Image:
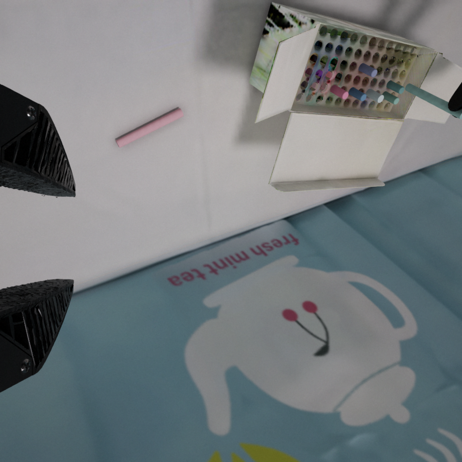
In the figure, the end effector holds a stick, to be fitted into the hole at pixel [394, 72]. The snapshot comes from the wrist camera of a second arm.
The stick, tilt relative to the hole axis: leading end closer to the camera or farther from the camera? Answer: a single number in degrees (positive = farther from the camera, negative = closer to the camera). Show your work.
If it were straight, the stick would be seen about 56° from end-on
It's seen about 56° from end-on
Its back end leans 56 - 56 = 0°
So: 0

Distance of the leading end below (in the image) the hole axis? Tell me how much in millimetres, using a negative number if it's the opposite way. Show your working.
Leading end at [407, 86], hole at [394, 72]
Gap along the axis ≈ 25.7 mm
Pushed straight in, it lands at [390, 78]
Its miss has a component of 7.0 px down in the image
Scale that way ≈ 1.02 px/mm
Offset = 7.0 / 1.02 = 6.9 mm
So: 6.9

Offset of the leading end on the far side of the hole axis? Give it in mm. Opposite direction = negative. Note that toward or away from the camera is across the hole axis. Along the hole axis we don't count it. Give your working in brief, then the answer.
Leading end at [407, 86], hole at [394, 72]
Gap along the axis ≈ 25.7 mm
Pushed straight in, it lands at [390, 78]
Its miss has a component of 1.4 px closer to the camera
Scale that way ≈ 0.55 px/mm
Offset = 1.4 / 0.55 = 2.5 mm
So: -2.5
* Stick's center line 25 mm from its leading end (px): [426, 96]
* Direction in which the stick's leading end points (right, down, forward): [-0.47, -0.60, 0.64]
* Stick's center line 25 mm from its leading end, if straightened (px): [426, 95]
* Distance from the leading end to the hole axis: 7.3 mm
